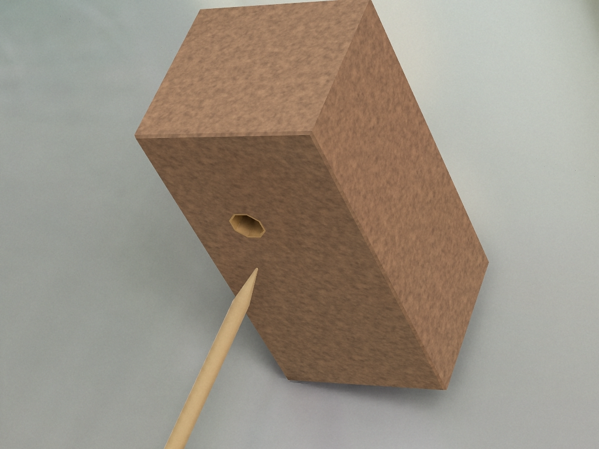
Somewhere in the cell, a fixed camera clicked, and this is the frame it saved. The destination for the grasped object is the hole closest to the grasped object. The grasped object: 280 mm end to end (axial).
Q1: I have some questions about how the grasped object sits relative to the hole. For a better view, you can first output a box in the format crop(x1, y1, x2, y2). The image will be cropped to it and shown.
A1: crop(110, 180, 340, 410)
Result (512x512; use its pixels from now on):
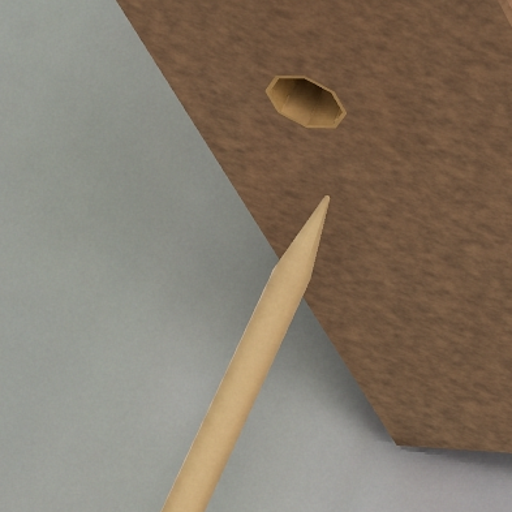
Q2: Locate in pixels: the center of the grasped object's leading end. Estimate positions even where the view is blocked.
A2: [327, 197]
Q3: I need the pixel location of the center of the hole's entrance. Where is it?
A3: [305, 102]
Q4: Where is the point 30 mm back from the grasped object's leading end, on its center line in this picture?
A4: [236, 395]
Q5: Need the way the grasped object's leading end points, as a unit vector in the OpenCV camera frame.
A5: [0.31, -0.70, 0.64]
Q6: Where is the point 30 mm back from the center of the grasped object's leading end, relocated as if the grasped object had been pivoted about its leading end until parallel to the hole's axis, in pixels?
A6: [234, 409]
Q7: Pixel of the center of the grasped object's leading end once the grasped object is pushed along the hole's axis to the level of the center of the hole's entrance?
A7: [344, 158]
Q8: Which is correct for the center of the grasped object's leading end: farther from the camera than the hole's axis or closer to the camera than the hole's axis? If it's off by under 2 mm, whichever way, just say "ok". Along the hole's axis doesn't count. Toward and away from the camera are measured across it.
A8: farther
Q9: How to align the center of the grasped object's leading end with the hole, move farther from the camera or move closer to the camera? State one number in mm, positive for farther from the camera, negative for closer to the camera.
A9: -8
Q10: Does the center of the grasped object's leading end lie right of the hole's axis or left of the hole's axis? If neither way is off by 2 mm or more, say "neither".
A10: right
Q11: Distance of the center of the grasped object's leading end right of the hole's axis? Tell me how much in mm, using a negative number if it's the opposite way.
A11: 7
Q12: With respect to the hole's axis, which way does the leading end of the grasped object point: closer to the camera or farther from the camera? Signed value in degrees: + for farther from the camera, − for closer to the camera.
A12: 6
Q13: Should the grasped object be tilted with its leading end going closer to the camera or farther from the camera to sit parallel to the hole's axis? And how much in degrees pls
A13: closer, 6°
